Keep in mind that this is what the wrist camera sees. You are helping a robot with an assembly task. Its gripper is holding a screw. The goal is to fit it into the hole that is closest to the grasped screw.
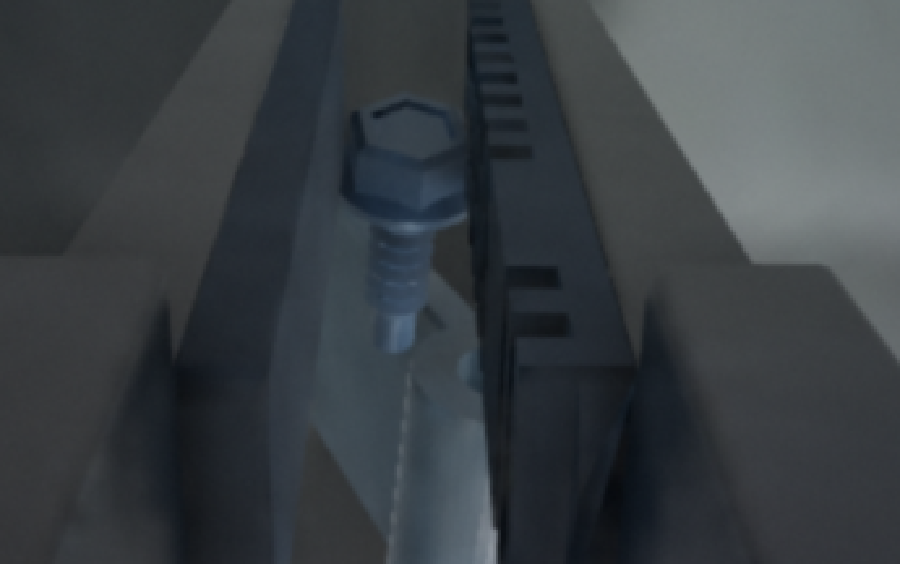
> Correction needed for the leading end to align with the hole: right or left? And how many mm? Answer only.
right, 9.1 mm

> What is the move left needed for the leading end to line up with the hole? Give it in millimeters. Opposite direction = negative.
-9.1

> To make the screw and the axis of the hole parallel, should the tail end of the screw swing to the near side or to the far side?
far side

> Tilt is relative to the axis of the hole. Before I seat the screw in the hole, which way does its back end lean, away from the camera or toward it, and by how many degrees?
Toward the camera, by 11 degrees.

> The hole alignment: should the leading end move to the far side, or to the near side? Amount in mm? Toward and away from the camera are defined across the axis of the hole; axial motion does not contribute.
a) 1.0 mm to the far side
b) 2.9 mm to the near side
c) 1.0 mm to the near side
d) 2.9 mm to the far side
d
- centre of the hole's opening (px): (505, 372)
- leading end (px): (390, 351)
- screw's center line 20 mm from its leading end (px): (411, 135)
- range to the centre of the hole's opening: 11.2 cm
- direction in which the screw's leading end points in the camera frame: [-0.08, 0.71, 0.70]
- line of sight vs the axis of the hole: 57°
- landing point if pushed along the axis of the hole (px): (387, 377)
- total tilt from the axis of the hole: 11°
